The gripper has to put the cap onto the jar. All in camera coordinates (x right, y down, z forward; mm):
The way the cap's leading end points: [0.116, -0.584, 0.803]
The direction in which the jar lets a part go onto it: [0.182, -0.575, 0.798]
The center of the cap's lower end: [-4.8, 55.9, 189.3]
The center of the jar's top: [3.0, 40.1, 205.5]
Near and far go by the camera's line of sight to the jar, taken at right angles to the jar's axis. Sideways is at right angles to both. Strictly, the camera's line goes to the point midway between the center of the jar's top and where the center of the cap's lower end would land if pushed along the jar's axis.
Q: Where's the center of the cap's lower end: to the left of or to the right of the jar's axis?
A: left
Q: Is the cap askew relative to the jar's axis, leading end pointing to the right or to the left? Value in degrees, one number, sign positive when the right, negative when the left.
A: -4
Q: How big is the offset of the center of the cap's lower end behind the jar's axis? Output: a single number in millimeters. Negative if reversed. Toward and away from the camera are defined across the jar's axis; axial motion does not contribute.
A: 3.9
